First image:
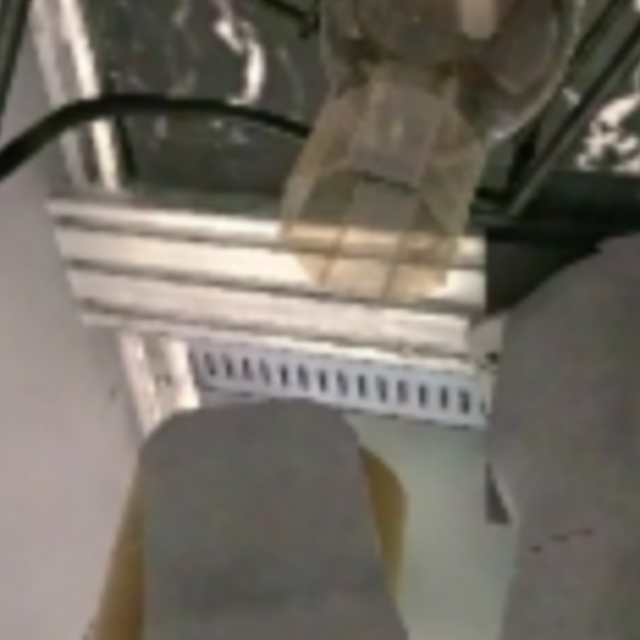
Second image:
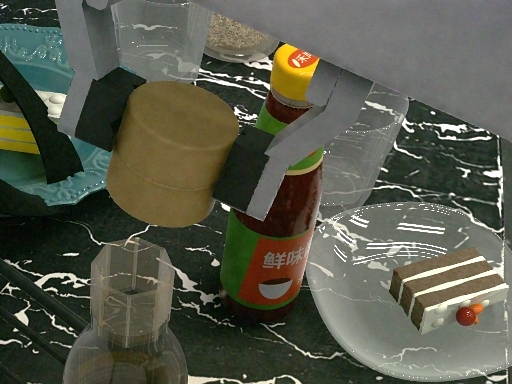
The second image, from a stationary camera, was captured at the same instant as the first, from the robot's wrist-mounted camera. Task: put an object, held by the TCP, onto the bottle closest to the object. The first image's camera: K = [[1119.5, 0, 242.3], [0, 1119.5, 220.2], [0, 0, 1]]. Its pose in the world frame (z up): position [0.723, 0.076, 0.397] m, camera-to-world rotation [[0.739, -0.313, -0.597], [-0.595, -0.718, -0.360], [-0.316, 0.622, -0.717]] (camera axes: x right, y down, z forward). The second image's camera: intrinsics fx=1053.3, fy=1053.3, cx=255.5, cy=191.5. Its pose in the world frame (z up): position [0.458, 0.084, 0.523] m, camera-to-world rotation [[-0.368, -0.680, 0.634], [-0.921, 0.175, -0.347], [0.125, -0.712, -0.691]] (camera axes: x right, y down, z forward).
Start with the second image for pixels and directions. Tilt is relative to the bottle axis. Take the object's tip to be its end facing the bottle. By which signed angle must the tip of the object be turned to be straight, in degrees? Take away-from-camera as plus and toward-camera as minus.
+5°

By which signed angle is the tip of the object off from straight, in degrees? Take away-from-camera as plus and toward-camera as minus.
-5°

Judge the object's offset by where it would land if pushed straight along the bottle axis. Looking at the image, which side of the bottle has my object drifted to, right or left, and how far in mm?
Right, 5.7 mm

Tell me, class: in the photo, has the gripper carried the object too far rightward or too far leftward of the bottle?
It has carried it too far rightward.

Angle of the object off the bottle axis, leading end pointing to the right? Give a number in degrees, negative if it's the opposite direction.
-10

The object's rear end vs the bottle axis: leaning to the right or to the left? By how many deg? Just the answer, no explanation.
Right, 10°

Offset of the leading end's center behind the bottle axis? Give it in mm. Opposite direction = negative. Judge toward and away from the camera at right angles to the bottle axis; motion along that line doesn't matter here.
-3.5

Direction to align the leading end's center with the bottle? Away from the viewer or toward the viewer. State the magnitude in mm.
Away, 3.5 mm
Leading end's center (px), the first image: [270, 483]
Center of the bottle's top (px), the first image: [366, 235]
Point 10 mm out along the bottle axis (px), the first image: [346, 288]
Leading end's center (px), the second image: [160, 190]
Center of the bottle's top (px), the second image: [133, 267]
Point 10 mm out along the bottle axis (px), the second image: [134, 243]
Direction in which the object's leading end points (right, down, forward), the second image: [-0.29, 0.75, 0.59]
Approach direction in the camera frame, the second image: [-0.12, 0.71, 0.69]
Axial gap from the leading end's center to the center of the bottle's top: 35.1 mm
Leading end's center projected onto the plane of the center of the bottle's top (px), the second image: [152, 277]
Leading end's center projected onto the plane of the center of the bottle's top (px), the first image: [350, 271]
